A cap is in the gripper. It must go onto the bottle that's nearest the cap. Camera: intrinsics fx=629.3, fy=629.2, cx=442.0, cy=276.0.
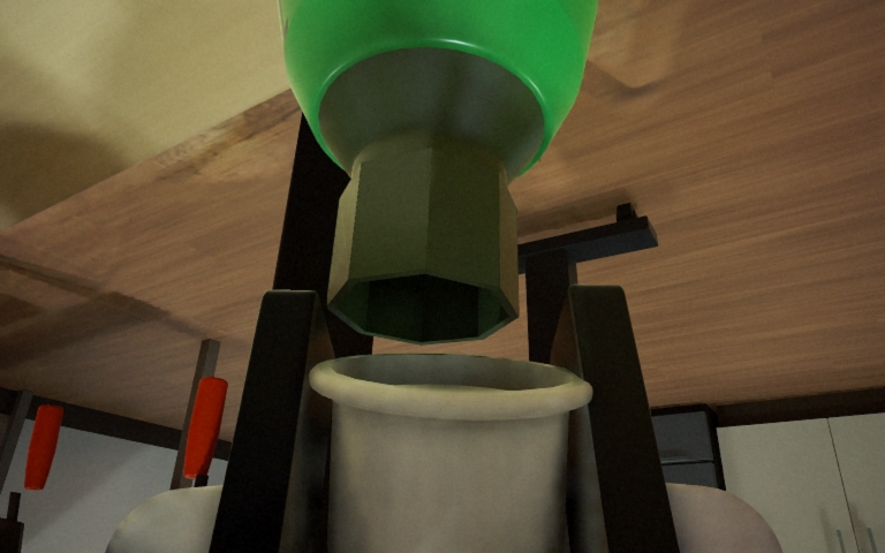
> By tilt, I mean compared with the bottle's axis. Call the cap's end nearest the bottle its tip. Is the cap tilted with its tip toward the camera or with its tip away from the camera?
It's tilted 26° with its tip toward the camera.
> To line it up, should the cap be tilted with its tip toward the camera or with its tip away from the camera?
Tilt it 26° with its tip away from the camera.
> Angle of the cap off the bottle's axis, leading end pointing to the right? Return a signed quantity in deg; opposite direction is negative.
0
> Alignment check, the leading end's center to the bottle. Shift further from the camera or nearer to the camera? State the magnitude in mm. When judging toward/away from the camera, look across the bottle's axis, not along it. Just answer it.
10 mm further
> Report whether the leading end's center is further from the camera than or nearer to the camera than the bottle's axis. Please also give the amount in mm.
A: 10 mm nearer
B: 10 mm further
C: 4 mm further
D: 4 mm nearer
A
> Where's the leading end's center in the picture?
[451, 369]
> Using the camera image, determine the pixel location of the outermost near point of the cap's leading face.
[455, 395]
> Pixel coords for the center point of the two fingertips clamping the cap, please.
[444, 321]
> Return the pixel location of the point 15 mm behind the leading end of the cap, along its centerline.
[446, 485]
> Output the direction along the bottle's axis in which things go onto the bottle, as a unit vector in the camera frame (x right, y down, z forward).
[0.03, -0.90, 0.44]
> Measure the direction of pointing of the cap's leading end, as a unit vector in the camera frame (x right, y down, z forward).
[0.04, -1.00, 0.01]
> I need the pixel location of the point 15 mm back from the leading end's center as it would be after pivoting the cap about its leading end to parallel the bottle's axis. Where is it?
[448, 491]
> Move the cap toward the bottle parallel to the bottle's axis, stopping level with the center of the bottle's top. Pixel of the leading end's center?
[454, 284]
